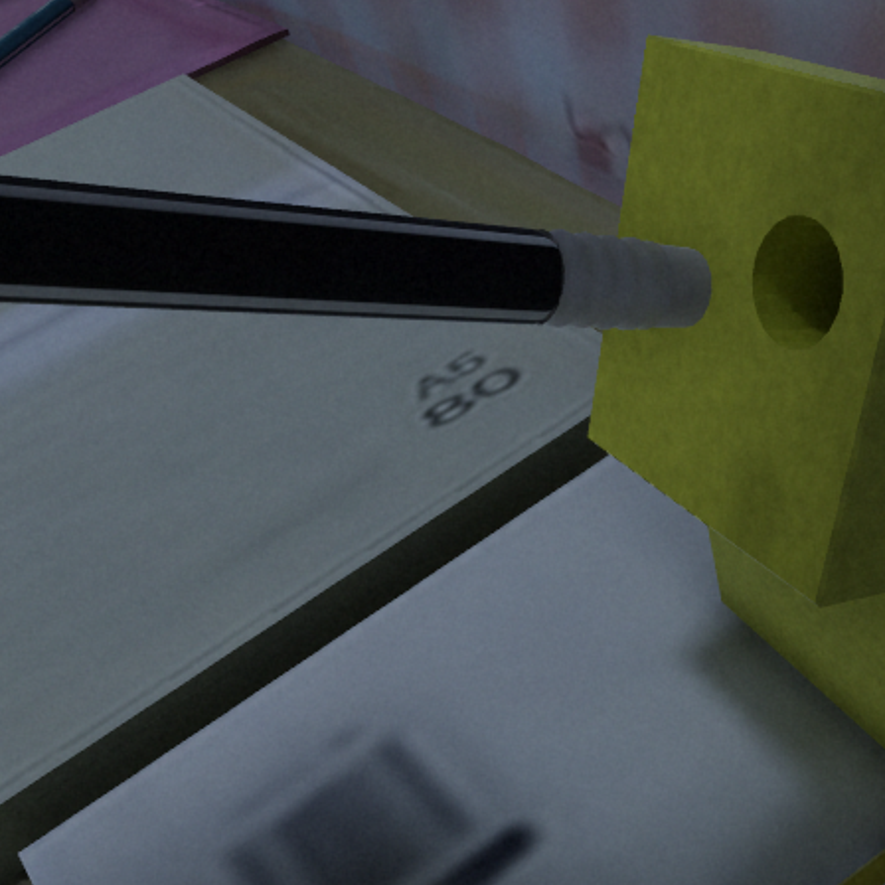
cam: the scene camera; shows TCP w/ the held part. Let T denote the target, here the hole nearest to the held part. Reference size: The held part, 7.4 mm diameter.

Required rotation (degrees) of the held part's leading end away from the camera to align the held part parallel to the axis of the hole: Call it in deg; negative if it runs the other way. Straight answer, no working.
-2
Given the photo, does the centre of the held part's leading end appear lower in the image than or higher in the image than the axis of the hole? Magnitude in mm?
lower, 0.3 mm
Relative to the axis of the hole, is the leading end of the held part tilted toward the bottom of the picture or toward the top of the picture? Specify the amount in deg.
down, 4°
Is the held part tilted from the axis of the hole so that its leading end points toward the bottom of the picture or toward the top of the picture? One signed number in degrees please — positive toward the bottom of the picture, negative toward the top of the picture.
4
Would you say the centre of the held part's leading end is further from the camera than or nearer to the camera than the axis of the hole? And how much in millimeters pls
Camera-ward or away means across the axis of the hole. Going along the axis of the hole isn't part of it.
nearer, 0.2 mm
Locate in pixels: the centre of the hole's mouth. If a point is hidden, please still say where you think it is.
[795, 283]
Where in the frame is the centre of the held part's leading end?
[691, 288]
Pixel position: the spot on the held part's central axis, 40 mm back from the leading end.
[201, 253]
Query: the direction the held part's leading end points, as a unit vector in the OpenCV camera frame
[0.78, -0.05, 0.62]
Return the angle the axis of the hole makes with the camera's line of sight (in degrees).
47°
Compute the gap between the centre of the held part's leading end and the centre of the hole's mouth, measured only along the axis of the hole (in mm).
11.9 mm
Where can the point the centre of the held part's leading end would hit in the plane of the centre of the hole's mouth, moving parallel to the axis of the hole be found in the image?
[797, 287]
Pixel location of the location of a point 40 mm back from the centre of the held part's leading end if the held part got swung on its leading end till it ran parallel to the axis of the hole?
[196, 294]
